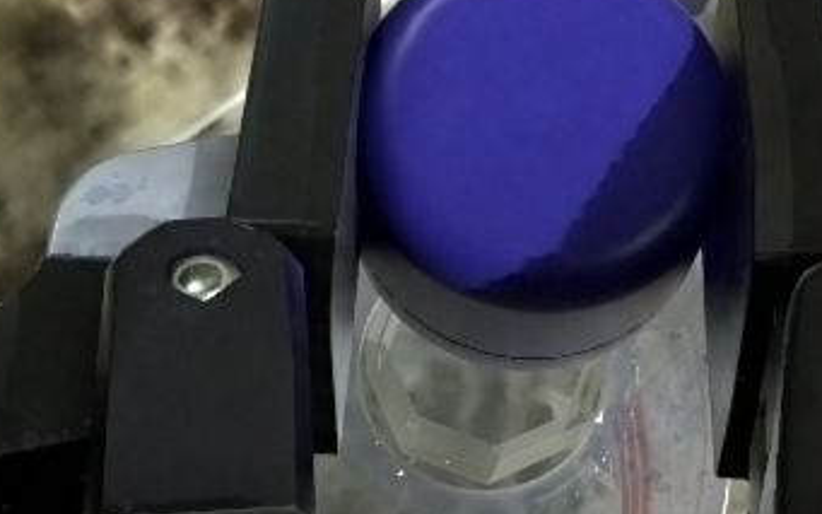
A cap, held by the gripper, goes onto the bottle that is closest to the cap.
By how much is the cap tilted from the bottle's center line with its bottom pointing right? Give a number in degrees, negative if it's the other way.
1
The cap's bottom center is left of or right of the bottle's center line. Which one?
right
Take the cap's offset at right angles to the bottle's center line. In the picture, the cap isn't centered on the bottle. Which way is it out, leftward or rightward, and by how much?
Rightward, 0.7 mm
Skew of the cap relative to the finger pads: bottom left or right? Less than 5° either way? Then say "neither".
neither
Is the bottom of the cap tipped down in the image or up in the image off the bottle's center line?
down
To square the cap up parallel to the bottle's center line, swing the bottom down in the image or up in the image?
up
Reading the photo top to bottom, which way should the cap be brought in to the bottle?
Toward the bottom
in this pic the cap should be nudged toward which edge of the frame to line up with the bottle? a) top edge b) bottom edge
b
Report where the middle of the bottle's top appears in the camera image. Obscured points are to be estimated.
[493, 334]
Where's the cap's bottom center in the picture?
[525, 199]
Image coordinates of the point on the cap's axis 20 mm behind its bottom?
[545, 109]
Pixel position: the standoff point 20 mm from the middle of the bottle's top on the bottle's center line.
[509, 287]
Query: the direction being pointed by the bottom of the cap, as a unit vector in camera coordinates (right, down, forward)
[-0.08, 0.37, 0.93]
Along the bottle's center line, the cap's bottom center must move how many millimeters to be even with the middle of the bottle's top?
Can't tell exactly from nearly end-on: roughly 13 to 33 mm. A look from the side would help.
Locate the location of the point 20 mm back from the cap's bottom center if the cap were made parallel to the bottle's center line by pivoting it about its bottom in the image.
[548, 127]
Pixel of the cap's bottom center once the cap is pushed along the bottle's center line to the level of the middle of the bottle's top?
[501, 277]
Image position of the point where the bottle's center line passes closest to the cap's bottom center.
[516, 265]
